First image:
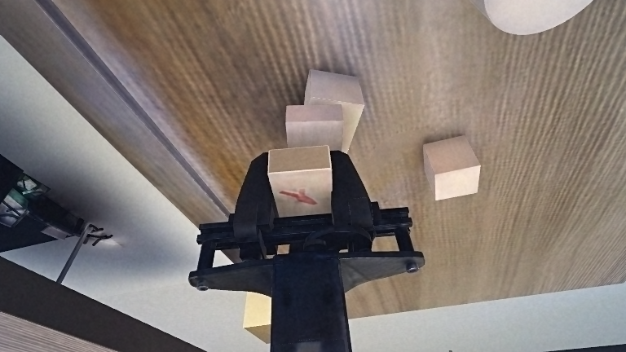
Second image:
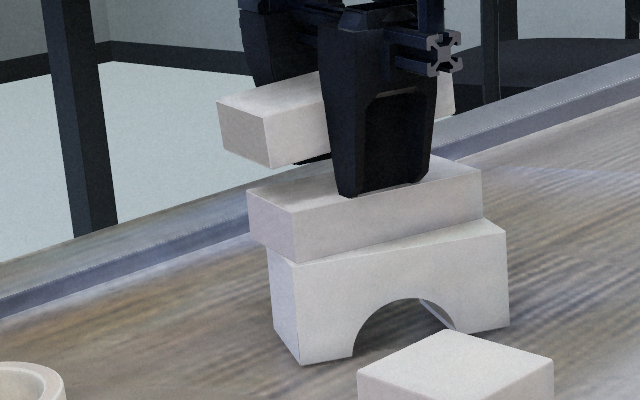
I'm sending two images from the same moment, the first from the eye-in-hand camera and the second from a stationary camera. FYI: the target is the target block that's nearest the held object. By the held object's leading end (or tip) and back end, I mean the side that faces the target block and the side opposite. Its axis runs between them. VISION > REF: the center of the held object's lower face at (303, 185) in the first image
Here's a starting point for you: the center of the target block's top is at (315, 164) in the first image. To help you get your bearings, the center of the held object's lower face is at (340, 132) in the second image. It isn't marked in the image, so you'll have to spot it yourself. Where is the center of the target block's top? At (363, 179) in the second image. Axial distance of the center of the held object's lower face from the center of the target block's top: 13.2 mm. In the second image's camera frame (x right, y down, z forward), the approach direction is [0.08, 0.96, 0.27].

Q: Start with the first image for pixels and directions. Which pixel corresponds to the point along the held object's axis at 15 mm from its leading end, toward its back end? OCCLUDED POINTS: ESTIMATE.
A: (305, 208)
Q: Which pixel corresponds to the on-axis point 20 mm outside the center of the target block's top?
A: (316, 191)
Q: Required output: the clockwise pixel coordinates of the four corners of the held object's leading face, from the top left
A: (268, 149), (329, 144), (330, 212), (284, 216)
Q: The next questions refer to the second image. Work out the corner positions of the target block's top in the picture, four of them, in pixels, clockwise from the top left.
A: (243, 189), (425, 151), (483, 169), (291, 212)
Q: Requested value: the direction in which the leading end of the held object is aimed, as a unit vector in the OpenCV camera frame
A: [0.13, 0.93, 0.33]
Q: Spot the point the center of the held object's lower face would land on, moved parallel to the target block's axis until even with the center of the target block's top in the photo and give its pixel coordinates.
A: (343, 176)
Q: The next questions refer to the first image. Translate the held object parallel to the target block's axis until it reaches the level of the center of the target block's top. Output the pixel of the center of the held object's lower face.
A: (303, 168)
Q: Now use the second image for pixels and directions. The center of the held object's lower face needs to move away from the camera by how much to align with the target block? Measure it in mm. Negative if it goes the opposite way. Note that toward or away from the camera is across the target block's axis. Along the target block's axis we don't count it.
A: -4.4
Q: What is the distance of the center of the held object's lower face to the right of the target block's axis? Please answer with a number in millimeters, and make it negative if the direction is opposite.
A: -5.6
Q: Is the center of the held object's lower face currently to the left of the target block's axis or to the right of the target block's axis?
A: Left
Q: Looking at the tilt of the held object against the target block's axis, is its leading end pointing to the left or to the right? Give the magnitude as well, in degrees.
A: Right, 3°
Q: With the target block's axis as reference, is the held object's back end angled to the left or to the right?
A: Left
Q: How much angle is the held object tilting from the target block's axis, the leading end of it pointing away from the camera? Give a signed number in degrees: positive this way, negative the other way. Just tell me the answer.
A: 4
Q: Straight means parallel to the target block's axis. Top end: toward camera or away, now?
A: toward
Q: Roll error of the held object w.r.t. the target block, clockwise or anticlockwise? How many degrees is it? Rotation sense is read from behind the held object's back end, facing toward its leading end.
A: Anticlockwise, 3°
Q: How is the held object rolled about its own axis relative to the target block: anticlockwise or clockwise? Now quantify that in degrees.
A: Anticlockwise, 3°
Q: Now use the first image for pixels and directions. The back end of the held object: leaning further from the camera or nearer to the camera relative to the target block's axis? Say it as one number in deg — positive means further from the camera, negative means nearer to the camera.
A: 4
